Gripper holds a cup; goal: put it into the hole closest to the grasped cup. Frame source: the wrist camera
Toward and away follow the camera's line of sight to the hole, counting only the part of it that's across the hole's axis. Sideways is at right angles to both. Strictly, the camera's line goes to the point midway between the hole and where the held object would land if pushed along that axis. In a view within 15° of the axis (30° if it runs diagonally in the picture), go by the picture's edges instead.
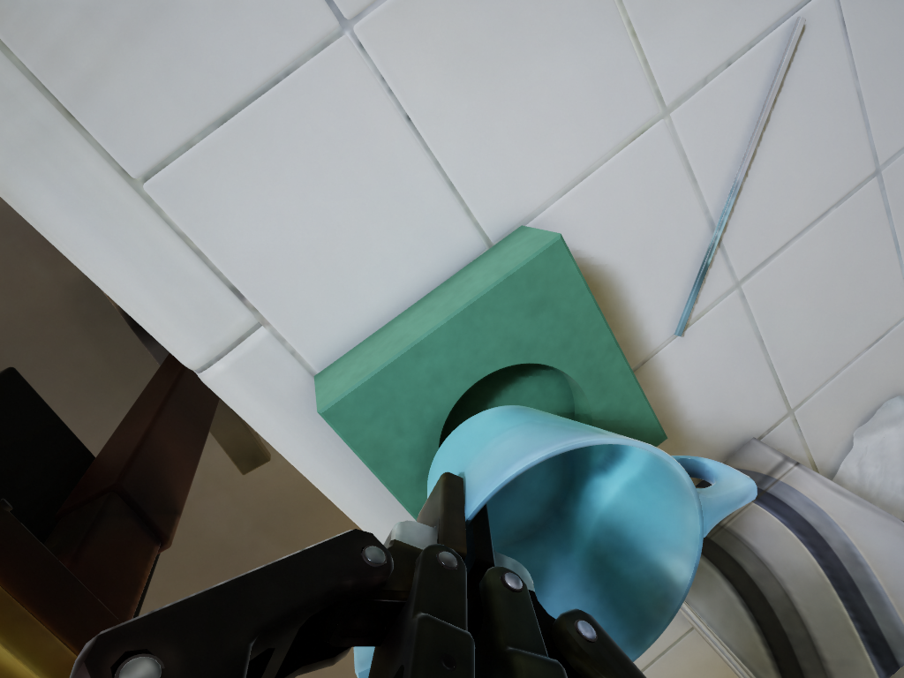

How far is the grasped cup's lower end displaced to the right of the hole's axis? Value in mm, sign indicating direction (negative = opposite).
-15.9
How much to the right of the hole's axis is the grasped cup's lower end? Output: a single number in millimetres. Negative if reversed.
-15.9
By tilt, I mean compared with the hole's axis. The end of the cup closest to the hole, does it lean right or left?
It leans left.
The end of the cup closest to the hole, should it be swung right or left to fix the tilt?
It should be swung right.
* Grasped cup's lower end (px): (500, 474)
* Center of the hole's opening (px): (518, 441)
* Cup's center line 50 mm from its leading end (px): (556, 547)
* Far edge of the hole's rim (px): (556, 492)
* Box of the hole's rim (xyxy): [438, 363, 592, 512]
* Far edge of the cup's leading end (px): (536, 520)
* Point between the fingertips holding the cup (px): (450, 503)
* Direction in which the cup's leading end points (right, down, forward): [-0.30, -0.25, 0.92]
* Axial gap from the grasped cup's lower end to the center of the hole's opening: 15.1 mm
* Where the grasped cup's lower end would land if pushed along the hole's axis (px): (487, 457)
